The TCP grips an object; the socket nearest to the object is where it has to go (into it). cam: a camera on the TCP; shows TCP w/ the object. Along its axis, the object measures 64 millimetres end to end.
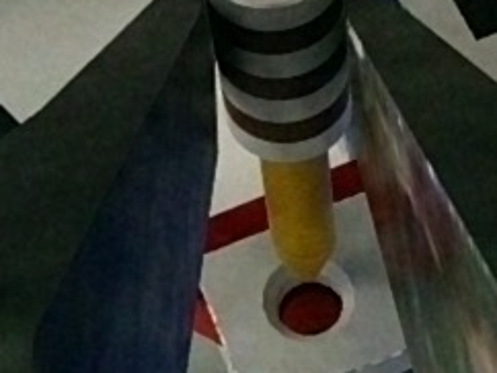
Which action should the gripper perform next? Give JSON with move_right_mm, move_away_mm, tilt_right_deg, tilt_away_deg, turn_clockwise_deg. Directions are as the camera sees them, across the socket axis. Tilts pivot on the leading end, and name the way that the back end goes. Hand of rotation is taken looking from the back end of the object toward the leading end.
{"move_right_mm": -0.6, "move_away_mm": -2.6, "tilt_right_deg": -1, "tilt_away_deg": -3, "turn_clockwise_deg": 0}
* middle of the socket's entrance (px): (307, 299)
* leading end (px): (307, 270)
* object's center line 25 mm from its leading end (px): (294, 161)
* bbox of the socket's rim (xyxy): [267, 262, 347, 336]
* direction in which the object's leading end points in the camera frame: [0.13, 0.68, 0.72]
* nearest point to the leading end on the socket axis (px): (306, 290)
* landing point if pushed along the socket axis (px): (309, 279)
